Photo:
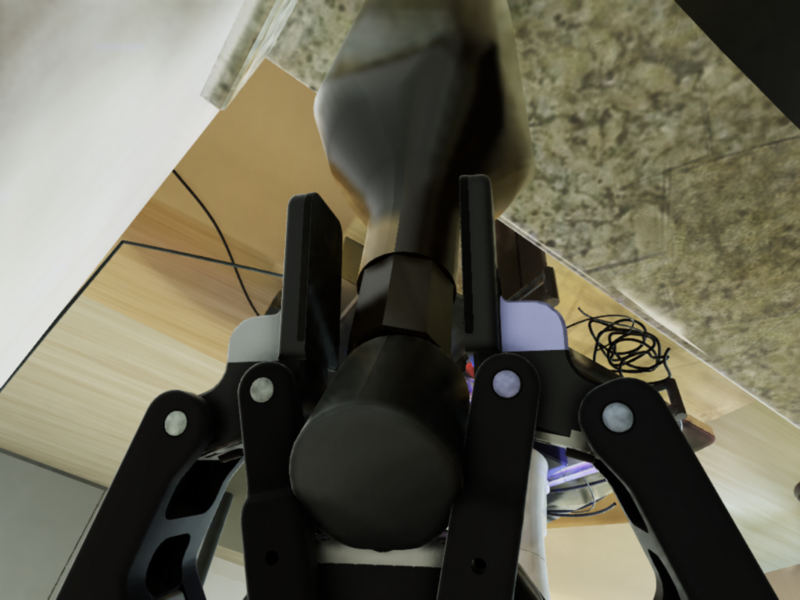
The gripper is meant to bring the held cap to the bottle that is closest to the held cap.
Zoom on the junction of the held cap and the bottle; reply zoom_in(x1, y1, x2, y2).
zoom_in(220, 190, 630, 600)
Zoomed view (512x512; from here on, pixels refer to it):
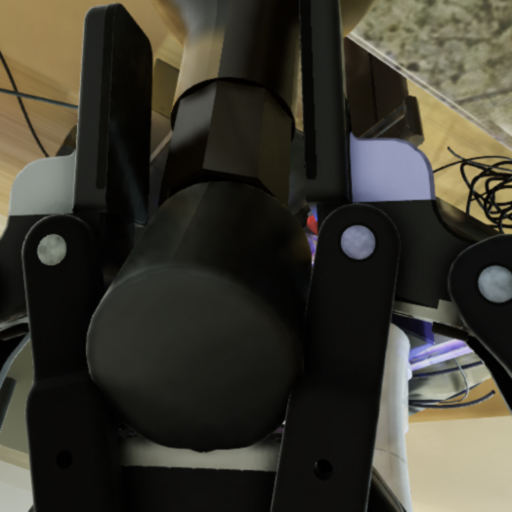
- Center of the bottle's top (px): [220, 215]

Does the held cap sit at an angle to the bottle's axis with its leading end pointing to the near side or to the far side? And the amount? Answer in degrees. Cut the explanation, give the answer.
Far side, 23 degrees

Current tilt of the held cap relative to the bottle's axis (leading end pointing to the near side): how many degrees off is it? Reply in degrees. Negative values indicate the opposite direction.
-23
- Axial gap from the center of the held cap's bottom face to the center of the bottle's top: 7.6 mm
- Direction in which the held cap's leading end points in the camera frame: [0.16, -0.32, 0.93]

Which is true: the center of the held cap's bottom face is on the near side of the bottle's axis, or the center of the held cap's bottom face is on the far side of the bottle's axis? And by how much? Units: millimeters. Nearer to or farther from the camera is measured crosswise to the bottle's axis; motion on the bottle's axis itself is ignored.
Far side, 2.1 mm

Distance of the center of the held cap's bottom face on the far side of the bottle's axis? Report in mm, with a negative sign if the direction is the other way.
2.1

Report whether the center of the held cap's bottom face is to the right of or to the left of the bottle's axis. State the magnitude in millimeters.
Right, 2.3 mm

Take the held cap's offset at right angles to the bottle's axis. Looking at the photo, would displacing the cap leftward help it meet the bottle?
Yes
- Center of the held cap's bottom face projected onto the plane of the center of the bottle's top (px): [231, 224]
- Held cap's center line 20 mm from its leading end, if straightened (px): [215, 355]
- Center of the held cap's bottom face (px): [227, 256]
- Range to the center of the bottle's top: 13.0 cm
